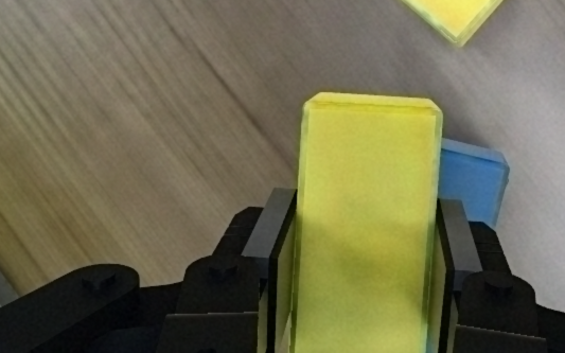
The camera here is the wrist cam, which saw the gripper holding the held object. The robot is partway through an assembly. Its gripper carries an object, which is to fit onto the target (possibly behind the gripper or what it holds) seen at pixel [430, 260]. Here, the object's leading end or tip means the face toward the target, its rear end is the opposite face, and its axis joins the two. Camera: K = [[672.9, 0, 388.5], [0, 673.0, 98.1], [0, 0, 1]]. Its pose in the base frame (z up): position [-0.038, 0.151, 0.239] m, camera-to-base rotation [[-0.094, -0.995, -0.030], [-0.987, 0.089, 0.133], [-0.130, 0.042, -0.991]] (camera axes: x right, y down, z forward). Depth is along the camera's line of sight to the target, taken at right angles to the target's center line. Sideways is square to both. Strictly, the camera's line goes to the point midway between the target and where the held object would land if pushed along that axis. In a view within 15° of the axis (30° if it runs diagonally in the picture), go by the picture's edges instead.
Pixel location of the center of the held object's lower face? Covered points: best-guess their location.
(366, 216)

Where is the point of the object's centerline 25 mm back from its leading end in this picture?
(364, 245)

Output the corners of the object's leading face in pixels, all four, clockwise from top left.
(316, 90), (434, 98), (416, 339), (301, 332)

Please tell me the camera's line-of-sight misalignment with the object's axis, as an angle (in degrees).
14°

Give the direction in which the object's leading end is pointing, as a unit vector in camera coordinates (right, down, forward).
[-0.01, -0.07, 1.00]

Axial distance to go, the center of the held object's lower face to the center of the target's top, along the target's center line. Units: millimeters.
15.1 mm

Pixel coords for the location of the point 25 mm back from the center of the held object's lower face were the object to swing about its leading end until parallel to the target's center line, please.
(347, 242)

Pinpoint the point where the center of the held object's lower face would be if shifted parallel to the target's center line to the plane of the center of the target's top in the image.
(375, 204)

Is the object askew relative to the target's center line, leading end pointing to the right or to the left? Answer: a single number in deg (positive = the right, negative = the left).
-8

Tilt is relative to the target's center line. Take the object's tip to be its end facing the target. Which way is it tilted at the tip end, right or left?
left

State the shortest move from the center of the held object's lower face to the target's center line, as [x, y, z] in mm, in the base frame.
[-16.0, -13.4, 0.0]

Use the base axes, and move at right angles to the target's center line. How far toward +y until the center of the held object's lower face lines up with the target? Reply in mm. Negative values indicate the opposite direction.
-13.4

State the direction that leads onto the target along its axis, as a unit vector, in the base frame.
[0.00, 0.00, -1.00]

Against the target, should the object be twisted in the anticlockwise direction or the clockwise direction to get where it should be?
clockwise

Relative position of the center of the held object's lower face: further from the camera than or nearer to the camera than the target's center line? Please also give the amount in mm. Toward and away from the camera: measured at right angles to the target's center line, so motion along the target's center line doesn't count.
nearer, 7.3 mm

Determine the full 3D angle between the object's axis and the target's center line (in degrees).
8°
